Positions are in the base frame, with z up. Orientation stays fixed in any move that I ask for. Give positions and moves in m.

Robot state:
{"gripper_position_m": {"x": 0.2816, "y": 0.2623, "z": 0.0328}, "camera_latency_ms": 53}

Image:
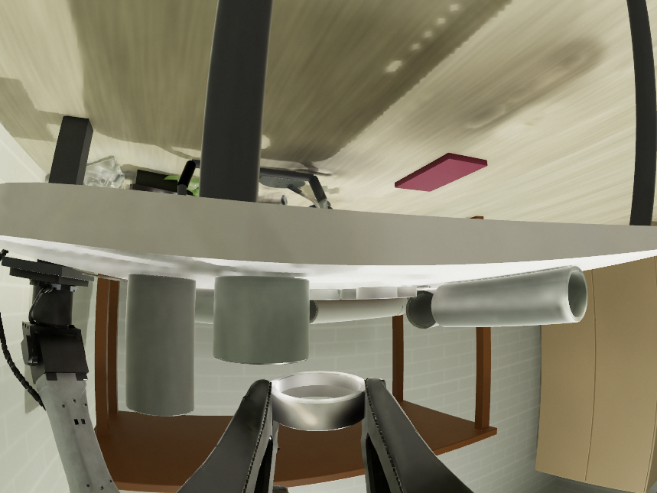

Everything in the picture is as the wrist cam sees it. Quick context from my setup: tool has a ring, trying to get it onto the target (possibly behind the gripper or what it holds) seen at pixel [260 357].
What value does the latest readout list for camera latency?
53 ms
